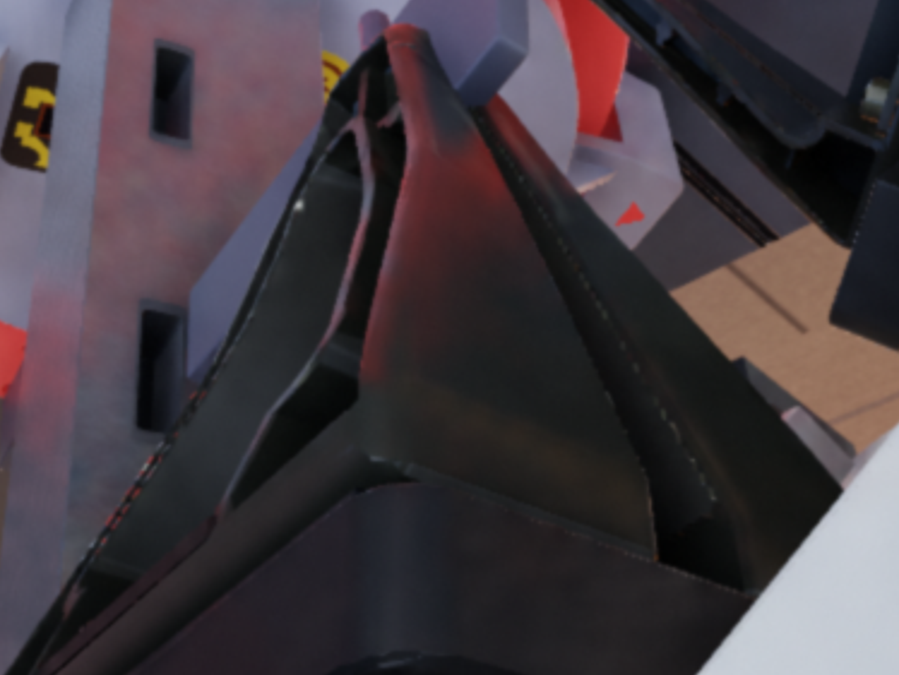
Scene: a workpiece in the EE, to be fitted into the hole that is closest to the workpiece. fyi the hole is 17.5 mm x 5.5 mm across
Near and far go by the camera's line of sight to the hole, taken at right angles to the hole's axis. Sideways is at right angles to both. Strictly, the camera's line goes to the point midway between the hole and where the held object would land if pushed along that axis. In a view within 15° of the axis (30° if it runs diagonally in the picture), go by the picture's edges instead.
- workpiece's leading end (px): (200, 340)
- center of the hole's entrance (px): (160, 370)
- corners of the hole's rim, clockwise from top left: (142, 308), (183, 317), (179, 436), (135, 428)
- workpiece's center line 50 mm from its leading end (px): (428, 52)
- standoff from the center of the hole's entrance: 5 mm
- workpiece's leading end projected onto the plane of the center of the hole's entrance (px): (186, 360)
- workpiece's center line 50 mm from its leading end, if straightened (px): (385, 77)
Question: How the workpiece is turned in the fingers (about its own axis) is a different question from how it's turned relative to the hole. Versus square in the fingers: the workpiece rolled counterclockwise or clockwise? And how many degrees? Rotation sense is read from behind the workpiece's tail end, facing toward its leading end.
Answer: counterclockwise, 1°
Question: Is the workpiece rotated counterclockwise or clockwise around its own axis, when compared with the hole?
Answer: clockwise
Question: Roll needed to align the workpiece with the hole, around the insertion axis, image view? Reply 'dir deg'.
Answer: ccw 4
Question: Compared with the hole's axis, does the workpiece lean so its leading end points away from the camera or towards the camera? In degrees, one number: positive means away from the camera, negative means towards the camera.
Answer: -10
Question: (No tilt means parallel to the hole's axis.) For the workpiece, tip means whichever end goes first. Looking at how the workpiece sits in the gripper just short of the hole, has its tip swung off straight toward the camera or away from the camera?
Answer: Its tip has swung 10° toward the camera.
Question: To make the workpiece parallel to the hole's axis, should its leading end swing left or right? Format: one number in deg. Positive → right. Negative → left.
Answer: 3
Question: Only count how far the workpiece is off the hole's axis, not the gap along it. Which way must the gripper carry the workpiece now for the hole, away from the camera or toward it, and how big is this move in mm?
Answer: Toward the camera, 4 mm.
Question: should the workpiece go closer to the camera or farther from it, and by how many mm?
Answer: closer to the camera, 4 mm
